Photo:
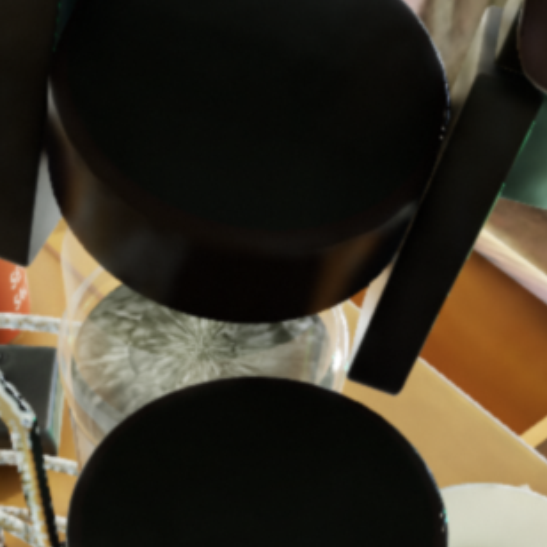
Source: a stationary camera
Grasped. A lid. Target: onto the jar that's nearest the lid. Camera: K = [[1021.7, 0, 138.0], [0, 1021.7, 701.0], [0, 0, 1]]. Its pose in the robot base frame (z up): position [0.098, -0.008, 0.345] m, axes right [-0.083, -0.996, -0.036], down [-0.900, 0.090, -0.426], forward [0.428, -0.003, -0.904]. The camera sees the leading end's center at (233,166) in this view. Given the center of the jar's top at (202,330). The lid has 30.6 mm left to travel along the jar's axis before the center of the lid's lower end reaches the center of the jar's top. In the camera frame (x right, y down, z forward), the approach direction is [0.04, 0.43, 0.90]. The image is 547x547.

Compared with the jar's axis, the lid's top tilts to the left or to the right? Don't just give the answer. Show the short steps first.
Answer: Leading end at (233,166)
10 mm back along its center line: (249,96)
If it were straight, that would be at (237,86)
The difference has a component of 12.3 px to the right
At about 9.0 px/mm, that's 12.3 / 9.0 = 1.4 mm
Its top leans asin(1.4 / 10) = 8° that way, so its leading end points to the left
=> Right
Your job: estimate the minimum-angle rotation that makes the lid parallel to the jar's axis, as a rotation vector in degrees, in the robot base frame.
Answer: [-7, 9, 0]
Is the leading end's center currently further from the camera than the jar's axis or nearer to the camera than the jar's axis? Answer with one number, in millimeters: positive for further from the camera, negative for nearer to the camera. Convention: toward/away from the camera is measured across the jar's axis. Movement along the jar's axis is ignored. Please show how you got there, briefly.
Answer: Leading end at (233,166), jar at (202,330)
Gap along the axis ≈ 30.6 mm
Pushed straight on, it lands at (223,352)
Its miss has a component of 22.0 px nearer to the camera
Scale that way ≈ 5.08 px/mm
Offset = 22.0 / 5.08 = 4.3 mm
=> -4.3
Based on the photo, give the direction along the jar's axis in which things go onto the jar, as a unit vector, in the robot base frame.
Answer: [0.00, 0.00, -1.00]
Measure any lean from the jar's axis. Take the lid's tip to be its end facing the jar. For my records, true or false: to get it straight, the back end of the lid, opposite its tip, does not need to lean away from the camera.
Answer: False
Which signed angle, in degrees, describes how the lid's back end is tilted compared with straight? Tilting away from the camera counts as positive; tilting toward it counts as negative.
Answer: -8°
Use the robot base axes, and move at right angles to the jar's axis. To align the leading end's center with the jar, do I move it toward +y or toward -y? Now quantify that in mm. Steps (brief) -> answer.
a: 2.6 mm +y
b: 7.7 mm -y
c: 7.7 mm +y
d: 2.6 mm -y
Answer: Move to the right ≈ -3.2 mm, along [-0.14, -0.99, 0.00]
Move further from the camera ≈ 4.3 mm, along [0.99, -0.14, 0.00]
y: -3.2 × -0.99 + 4.3 × -0.14 = 2.6 mm
=> a
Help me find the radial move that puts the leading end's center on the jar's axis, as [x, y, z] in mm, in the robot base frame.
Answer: [4.7, 2.5, 0.0]
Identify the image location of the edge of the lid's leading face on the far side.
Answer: (241,24)
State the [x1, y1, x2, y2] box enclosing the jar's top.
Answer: [57, 226, 351, 447]
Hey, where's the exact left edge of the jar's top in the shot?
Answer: (57,327)
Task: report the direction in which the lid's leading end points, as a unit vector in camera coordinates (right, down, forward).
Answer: [-0.09, 0.28, 0.96]
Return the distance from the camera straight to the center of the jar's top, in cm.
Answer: 16.3 cm
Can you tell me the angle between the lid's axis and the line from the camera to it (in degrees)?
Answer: 45°
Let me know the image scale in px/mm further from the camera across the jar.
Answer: 5.0
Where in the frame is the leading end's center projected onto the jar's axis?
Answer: (208,142)
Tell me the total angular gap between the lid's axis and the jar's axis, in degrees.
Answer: 12°
